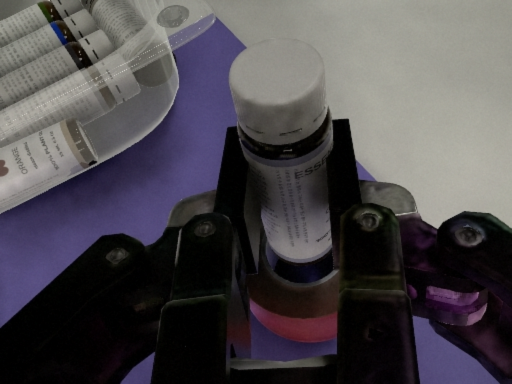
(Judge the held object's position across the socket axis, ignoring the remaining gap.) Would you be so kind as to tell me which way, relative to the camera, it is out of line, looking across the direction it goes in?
Away from the camera
